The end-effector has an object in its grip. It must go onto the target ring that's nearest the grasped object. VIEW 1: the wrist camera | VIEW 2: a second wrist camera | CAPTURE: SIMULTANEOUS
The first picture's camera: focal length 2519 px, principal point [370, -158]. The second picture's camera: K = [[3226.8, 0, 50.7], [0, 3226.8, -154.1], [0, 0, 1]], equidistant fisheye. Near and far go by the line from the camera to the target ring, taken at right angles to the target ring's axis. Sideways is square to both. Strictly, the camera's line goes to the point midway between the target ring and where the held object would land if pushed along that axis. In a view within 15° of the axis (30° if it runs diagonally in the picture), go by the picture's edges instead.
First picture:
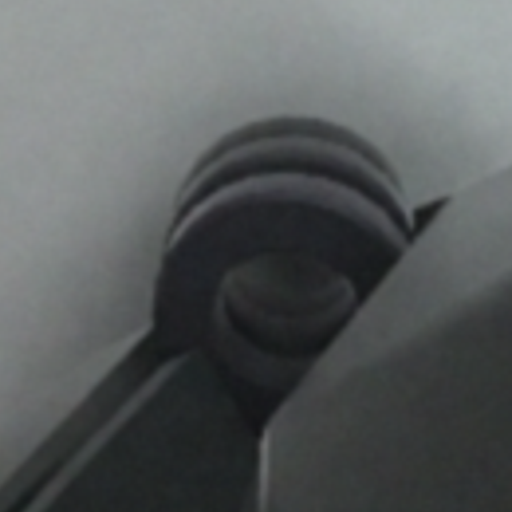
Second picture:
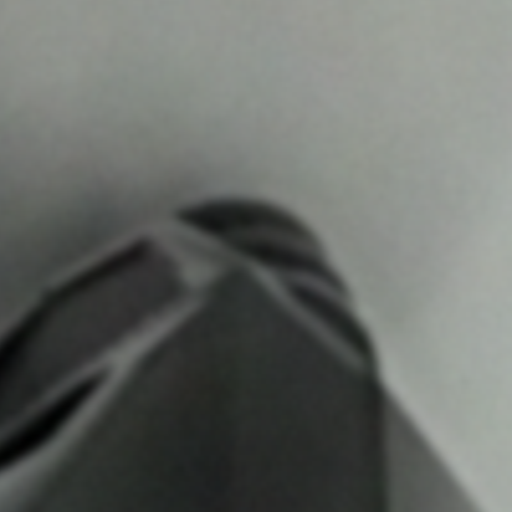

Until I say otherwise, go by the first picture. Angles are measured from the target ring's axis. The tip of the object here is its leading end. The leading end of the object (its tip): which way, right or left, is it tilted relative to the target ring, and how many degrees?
Right, 4°
